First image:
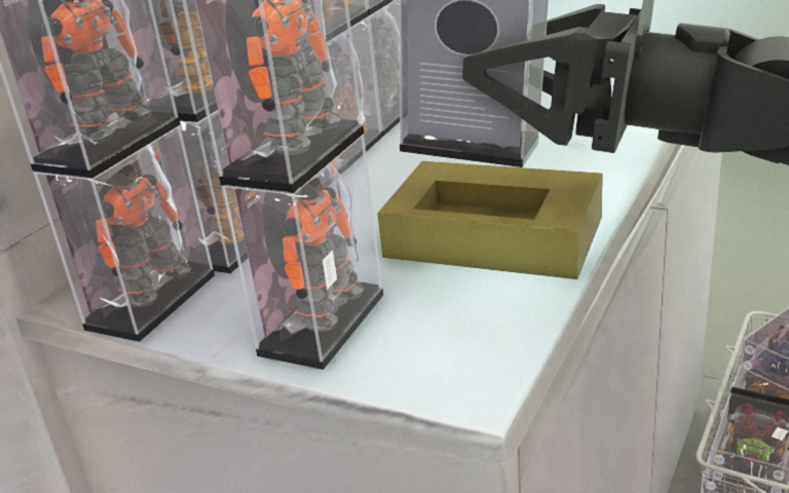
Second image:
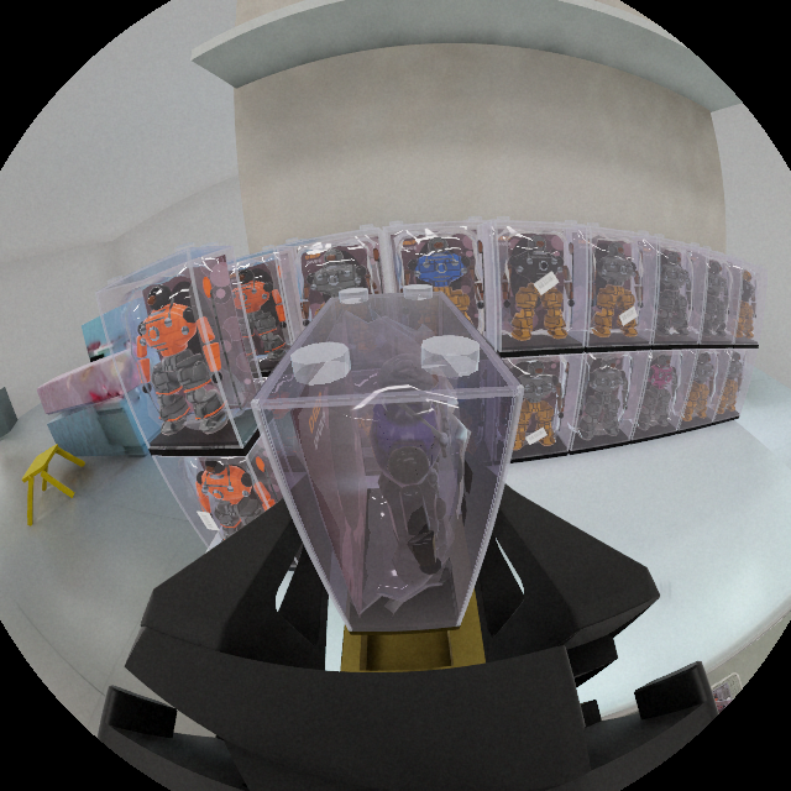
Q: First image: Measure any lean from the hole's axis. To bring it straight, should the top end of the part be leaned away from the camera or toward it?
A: Lean it 2 degrees toward the camera.

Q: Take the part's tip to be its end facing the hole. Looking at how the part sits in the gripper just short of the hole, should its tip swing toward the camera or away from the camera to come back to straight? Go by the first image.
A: Its tip should swing 2° away from the camera.

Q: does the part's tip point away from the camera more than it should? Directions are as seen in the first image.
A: no

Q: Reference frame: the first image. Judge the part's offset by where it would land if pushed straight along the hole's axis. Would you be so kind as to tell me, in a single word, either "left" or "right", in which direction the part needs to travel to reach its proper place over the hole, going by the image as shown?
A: right

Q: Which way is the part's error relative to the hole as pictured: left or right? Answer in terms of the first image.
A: Left

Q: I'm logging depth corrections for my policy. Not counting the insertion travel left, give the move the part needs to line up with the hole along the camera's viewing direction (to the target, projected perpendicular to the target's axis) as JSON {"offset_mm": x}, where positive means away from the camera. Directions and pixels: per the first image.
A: {"offset_mm": -4.5}

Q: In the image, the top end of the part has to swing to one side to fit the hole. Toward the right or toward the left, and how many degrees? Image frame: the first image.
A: Toward the left, 5°

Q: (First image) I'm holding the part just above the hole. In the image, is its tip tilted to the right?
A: No

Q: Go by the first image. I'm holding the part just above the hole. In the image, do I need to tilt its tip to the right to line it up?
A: Yes
